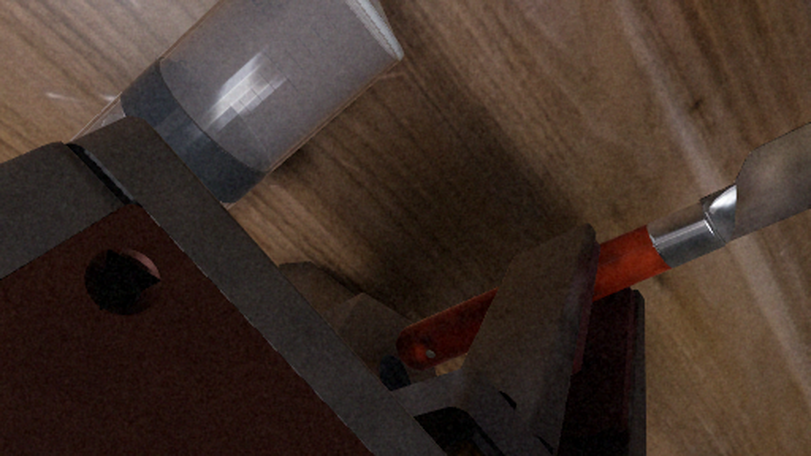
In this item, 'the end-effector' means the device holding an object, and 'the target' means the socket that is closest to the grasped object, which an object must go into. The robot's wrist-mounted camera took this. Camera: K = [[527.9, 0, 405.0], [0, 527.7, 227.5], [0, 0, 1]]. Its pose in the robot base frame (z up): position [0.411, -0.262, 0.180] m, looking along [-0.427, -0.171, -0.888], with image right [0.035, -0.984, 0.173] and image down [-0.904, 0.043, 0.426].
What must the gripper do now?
Swing the object's back end 8° away from the viewer, pivoting on its leading end. Shift the object 6.4 mm toward the bottom of the picture and 1.9 mm toward the viewer. Then slide it straight in.
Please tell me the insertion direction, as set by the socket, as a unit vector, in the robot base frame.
[-0.61, 0.71, -0.35]
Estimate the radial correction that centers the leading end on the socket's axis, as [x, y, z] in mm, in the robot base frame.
[-3.8, -0.5, 5.5]
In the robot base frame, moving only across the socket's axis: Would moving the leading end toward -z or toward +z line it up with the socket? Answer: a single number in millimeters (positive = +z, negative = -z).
+5.5
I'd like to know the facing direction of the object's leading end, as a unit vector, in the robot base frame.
[-0.66, 0.61, -0.44]
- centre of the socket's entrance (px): (395, 378)
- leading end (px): (404, 353)
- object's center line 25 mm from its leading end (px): (463, 328)
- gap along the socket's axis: 5.2 mm
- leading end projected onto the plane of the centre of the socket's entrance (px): (391, 358)
